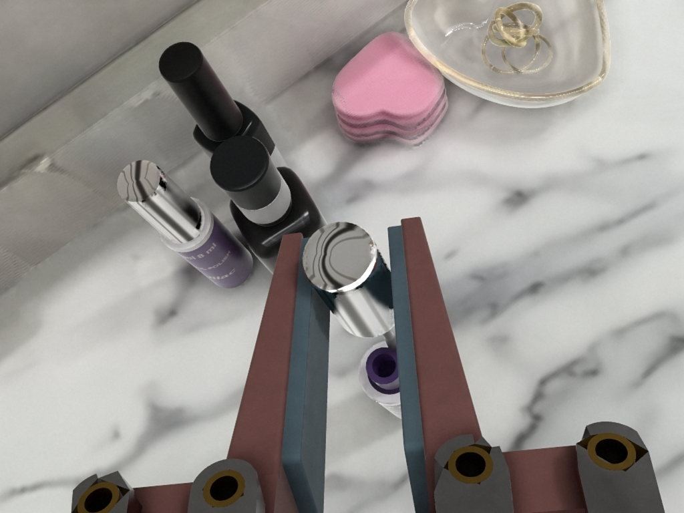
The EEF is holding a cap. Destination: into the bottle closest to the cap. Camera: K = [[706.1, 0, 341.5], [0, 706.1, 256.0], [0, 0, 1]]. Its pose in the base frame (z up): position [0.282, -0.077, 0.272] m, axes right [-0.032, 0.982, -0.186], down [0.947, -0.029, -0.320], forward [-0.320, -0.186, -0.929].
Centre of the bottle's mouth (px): (384, 365)
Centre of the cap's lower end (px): (394, 345)
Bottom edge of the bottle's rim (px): (384, 377)
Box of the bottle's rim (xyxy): [372, 353, 395, 377]
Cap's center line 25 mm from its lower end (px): (382, 326)
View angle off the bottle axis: 13 degrees
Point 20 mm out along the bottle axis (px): (374, 352)

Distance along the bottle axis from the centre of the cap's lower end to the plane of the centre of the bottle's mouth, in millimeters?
Hard to tell when looking along the axis: about 0 to 11 mm. A side view would help.
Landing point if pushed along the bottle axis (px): (395, 345)
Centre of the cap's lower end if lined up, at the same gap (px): (383, 365)

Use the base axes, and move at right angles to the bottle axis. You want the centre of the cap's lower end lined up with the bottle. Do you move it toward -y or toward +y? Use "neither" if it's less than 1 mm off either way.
-y

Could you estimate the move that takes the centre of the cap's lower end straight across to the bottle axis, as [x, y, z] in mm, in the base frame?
[6.0, -3.2, 0.0]

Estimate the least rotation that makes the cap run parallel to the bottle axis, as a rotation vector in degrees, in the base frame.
[-1, 0, 0]

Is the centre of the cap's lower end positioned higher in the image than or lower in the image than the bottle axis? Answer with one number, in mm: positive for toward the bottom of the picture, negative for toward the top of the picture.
-5.9

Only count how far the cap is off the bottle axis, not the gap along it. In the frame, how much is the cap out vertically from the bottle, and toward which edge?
5.9 mm, toward the top edge

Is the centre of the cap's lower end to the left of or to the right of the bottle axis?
Right

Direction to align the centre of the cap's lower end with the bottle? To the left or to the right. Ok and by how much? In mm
3.4 mm left

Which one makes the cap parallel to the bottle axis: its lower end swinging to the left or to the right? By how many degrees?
1 degree left
